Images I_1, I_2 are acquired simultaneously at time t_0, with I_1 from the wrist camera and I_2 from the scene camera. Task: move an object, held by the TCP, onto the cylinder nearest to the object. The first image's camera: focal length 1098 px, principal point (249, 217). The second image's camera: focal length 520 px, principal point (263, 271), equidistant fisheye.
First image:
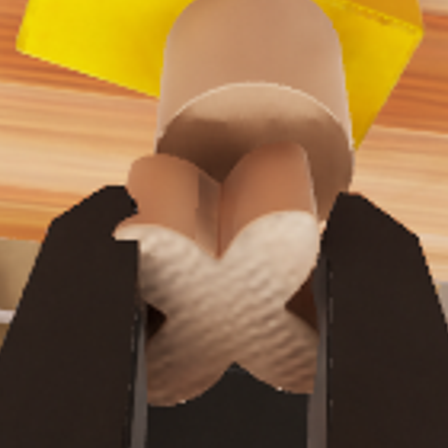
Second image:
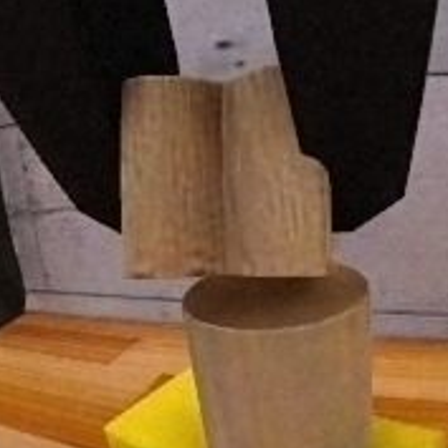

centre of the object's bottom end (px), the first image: (229, 231)
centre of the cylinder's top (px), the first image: (253, 169)
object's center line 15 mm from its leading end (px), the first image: (228, 278)
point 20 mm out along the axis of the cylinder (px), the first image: (254, 263)
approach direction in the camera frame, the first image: [0.00, -0.63, 0.77]
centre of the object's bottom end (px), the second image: (236, 271)
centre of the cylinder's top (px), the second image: (275, 288)
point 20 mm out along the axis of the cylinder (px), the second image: (262, 155)
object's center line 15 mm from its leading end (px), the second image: (234, 162)
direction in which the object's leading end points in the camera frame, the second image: [0.03, 1.00, 0.06]
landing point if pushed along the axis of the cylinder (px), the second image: (241, 307)
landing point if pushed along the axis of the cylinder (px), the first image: (229, 208)
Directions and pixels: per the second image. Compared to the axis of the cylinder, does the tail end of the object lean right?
yes
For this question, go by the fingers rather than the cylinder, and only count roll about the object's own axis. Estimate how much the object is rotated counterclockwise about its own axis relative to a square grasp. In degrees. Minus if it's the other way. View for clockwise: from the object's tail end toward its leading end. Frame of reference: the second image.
10
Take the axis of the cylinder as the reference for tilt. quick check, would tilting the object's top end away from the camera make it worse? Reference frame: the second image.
yes
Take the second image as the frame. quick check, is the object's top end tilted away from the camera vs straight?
yes
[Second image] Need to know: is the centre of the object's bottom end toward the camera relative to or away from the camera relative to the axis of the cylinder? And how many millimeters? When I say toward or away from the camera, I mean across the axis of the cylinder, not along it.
5.9 mm toward
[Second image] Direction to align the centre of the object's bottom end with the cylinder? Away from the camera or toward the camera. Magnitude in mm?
5.9 mm away
